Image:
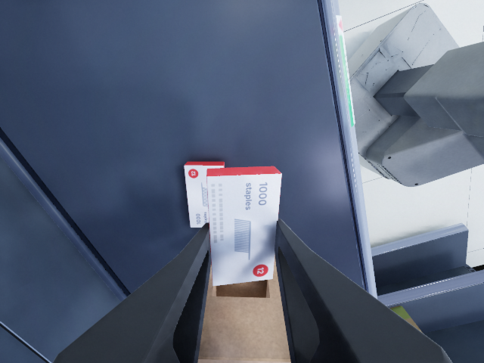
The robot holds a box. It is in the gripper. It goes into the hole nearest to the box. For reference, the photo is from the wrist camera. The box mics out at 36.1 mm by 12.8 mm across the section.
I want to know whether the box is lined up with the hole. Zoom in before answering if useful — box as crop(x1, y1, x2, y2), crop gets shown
crop(130, 93, 400, 363)
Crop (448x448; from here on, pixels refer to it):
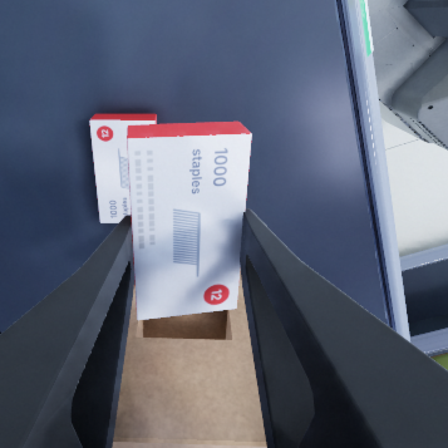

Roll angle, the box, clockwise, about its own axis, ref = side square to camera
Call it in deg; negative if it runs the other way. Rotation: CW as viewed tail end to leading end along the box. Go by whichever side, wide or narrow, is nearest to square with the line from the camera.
-9
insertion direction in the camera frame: [-0.02, 0.93, 0.36]

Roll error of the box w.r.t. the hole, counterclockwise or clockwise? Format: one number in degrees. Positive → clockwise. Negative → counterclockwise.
-10

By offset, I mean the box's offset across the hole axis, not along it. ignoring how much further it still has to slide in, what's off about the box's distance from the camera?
it's too close

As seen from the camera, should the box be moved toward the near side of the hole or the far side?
far

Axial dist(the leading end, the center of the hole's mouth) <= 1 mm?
no
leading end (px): (185, 300)
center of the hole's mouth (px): (184, 320)
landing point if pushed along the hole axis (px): (184, 357)
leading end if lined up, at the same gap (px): (185, 267)

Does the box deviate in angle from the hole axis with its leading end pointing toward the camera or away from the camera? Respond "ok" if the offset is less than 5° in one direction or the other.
ok

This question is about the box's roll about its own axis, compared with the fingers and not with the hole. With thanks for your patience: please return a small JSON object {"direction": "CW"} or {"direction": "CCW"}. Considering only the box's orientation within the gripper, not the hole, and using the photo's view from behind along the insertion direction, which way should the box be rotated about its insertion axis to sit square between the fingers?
{"direction": "CW"}
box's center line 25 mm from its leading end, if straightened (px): (186, 246)

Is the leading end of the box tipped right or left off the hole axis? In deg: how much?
0°

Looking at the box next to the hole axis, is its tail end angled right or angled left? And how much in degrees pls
0°
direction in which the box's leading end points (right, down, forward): [-0.01, 0.93, 0.36]
